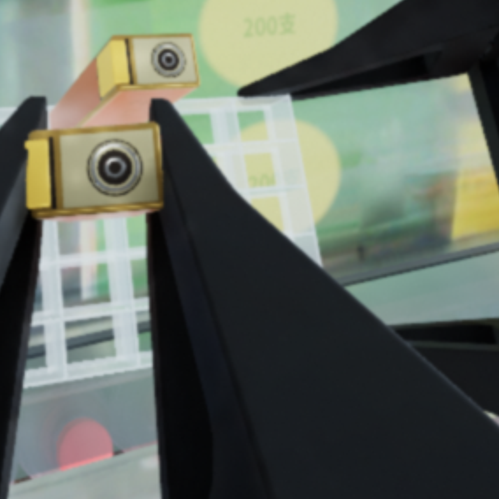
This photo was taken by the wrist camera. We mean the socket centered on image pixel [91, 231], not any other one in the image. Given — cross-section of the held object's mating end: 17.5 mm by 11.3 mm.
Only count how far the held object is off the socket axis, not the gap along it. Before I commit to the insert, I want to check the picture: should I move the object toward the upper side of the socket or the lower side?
Move it toward the lower side in the picture.
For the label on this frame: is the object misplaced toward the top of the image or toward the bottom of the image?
Top
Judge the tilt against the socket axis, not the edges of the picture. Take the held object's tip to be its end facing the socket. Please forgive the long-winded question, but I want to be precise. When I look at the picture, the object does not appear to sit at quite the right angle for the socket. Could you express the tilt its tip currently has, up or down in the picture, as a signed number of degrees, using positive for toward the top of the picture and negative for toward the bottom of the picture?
+4°
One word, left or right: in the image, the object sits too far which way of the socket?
left
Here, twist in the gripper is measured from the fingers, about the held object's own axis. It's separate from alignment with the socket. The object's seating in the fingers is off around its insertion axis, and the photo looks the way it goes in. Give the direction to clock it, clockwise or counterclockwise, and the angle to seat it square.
clockwise, 6°
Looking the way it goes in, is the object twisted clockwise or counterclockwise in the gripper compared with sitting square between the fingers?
It's twisted counterclockwise in the gripper.
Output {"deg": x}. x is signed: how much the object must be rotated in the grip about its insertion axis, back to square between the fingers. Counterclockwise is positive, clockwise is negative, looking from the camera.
{"deg": -6}
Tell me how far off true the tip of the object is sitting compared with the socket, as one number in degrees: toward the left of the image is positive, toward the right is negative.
-14°
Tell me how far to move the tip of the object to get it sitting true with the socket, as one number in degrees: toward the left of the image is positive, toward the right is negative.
14°
